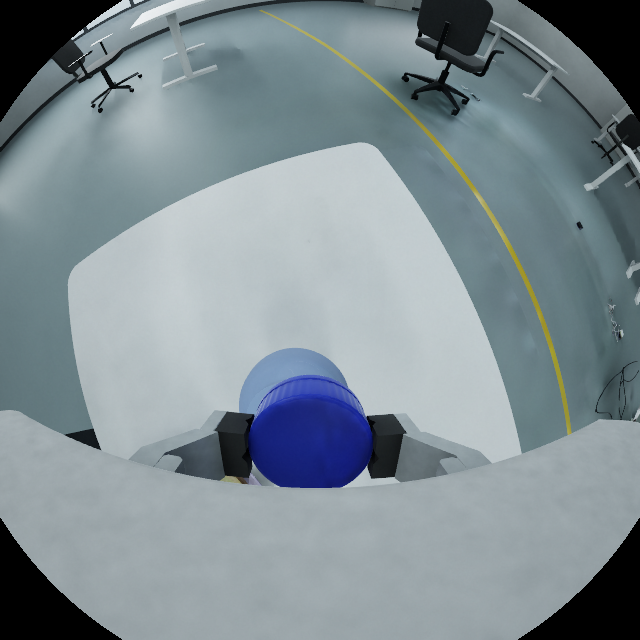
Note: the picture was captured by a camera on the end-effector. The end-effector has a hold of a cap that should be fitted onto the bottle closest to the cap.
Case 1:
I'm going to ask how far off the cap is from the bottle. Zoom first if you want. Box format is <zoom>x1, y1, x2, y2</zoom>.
<zoom>140, 300, 400, 560</zoom>
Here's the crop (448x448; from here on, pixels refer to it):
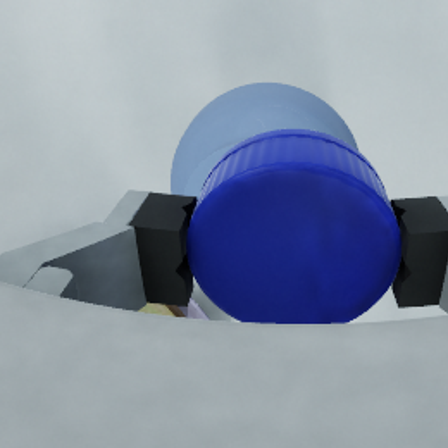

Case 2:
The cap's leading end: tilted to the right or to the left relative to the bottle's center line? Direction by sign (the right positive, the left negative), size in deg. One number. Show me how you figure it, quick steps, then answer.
Leading end at (293, 215)
10 mm back along its center line: (293, 239)
If it were straight, that would be at (294, 226)
The difference has a component of 0.9 px to the left
At about 5.16 px/mm, that's 0.9 / 5.16 = 0.2 mm
Its tail end leans asin(0.2 / 10) = 1° that way, so its leading end points to the right
Final answer: 1

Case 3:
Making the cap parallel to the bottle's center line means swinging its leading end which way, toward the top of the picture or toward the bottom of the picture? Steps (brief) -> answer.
Leading end at (293, 215)
10 mm back along its center line: (293, 239)
If it were straight, that would be at (294, 226)
The difference has a component of 13.6 px toward the bottom of the picture
At about 4.83 px/mm, that's 13.6 / 4.83 = 2.8 mm
Its tail end leans asin(2.8 / 10) = 16° that way, so its leading end points toward the top of the picture
Final answer: down

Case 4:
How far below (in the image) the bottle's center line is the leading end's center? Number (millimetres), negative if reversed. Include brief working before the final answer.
Leading end at (293, 215), bottle at (255, 214)
Gap along the axis ≈ 7.4 mm
Pushed straight on, it lands at (293, 208)
Its miss has a component of 6.8 px toward the top of the picture
Scale that way ≈ 4.12 px/mm
Offset = 6.8 / 4.12 = 1.7 mm
Final answer: -1.7

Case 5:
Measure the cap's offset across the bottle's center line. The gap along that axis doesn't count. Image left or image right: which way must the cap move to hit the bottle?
Image left
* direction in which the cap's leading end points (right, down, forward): [-0.03, -0.10, 0.99]
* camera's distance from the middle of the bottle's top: 10.6 cm
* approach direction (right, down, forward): [-0.05, 0.18, 0.98]
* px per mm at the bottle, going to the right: 4.3
